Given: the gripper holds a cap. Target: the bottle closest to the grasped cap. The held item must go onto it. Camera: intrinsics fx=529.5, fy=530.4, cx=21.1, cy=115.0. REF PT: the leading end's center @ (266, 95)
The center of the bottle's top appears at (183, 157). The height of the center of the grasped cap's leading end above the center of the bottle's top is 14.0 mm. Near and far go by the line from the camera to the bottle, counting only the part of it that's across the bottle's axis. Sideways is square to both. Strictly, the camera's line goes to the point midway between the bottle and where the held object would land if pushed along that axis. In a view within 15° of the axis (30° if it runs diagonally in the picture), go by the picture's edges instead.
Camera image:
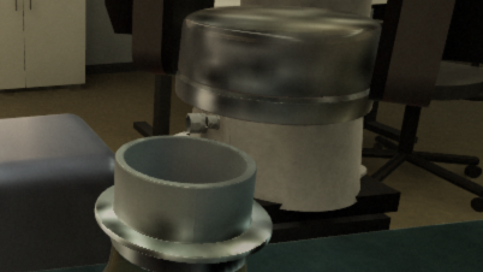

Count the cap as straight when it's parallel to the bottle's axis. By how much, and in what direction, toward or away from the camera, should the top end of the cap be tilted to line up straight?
2° away from the camera
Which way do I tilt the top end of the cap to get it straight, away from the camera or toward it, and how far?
Away from the camera, 2 degrees
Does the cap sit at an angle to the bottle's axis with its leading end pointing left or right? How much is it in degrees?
left, 1 deg
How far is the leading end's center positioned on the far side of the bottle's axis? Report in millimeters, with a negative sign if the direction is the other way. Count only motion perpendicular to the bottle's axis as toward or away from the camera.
-5.6
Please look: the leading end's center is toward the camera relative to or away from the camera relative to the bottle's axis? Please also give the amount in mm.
toward, 5.6 mm
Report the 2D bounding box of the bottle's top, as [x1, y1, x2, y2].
[115, 134, 257, 185]
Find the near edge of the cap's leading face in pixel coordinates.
(271, 125)
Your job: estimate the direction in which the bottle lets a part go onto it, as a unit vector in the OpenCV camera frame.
[0.03, 0.96, 0.29]
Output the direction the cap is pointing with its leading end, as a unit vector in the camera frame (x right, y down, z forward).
[0.03, 0.94, 0.33]
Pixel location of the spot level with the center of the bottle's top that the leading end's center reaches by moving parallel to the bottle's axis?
(258, 177)
